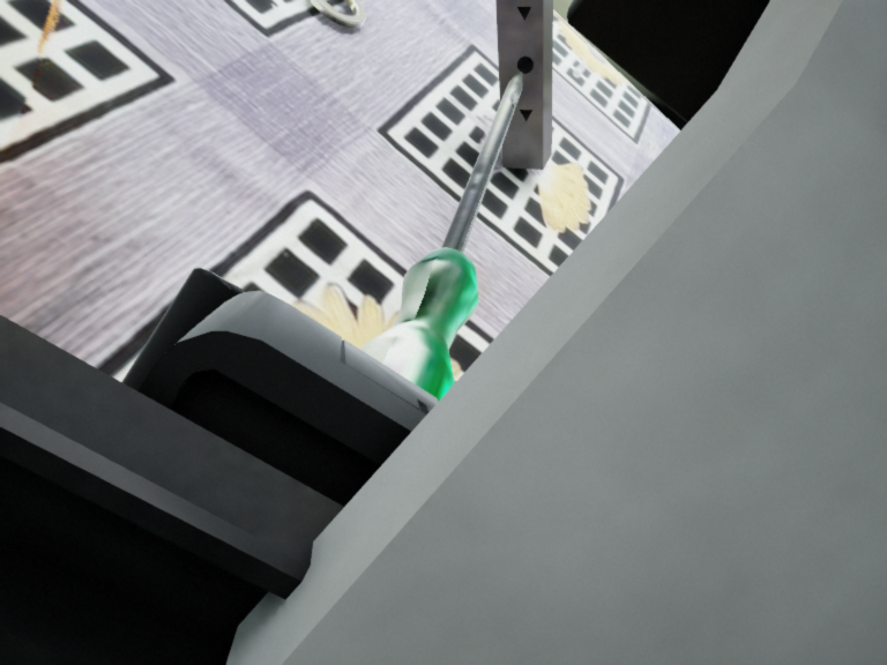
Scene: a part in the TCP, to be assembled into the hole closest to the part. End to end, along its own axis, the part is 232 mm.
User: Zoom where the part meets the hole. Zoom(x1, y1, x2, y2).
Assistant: zoom(440, 0, 560, 120)
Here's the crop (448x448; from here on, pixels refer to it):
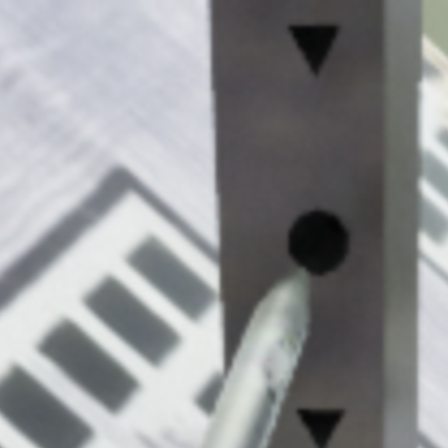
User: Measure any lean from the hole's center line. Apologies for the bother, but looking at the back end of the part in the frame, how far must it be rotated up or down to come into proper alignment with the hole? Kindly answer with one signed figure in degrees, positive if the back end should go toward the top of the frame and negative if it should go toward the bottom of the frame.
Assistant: +2.6°
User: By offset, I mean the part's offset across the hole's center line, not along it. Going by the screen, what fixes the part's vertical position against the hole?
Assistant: Bring it higher
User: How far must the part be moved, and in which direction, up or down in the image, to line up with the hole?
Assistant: 3 mm up
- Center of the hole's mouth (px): (318, 242)
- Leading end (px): (298, 276)
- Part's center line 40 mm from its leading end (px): (239, 412)
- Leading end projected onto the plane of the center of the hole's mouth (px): (307, 265)
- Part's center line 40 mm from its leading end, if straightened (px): (201, 390)
